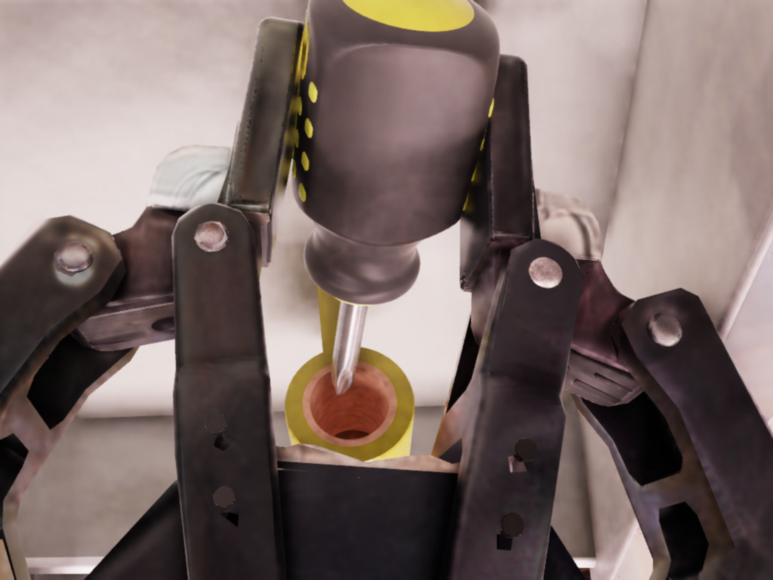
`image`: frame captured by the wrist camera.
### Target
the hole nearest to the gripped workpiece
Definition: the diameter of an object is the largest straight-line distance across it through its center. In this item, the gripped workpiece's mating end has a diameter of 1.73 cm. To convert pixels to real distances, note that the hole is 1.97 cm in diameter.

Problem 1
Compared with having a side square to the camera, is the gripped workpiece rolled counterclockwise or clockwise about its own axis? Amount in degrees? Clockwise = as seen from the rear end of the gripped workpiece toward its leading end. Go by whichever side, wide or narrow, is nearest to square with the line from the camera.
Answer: counterclockwise, 23°
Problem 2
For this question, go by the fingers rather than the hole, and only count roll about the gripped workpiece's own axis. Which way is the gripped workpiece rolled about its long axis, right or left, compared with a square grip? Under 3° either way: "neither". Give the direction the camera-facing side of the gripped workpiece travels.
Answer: right
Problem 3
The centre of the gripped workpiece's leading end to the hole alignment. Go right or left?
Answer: right
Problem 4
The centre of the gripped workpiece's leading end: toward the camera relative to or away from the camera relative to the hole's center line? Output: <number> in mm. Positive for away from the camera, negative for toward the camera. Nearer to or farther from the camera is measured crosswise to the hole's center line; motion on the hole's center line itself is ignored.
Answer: 2.3
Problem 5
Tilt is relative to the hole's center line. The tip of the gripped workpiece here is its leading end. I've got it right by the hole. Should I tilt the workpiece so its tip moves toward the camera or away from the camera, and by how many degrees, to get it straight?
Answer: Tip away from the camera, 12°
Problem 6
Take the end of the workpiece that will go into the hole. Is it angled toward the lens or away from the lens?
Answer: Toward the lens
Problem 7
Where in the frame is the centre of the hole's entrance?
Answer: [349, 402]
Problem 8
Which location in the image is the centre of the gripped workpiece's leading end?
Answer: [339, 393]
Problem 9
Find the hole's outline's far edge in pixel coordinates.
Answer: [347, 366]
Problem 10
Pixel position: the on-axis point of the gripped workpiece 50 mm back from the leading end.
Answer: [366, 237]
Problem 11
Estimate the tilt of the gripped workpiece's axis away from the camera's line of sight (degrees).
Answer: 39°
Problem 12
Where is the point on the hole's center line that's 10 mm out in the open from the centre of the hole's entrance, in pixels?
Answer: [348, 383]
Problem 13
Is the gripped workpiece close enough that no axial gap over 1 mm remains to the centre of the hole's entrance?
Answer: yes
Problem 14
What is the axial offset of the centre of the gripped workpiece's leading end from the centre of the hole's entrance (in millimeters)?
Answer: 0.5 mm
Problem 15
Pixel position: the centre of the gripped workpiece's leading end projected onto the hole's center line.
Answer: [349, 401]
